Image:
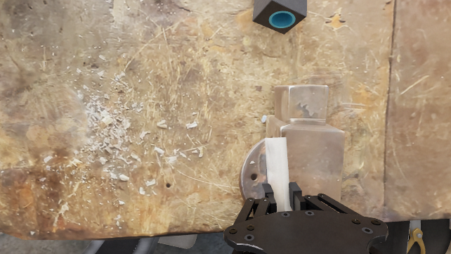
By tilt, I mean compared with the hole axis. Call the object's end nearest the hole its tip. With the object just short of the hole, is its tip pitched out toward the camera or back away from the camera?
Out toward the camera
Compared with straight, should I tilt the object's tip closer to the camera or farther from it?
Farther from the camera.
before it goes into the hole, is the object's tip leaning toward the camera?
yes
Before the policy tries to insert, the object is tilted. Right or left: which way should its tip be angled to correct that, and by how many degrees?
Right, 7 degrees
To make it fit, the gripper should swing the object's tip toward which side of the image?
Right
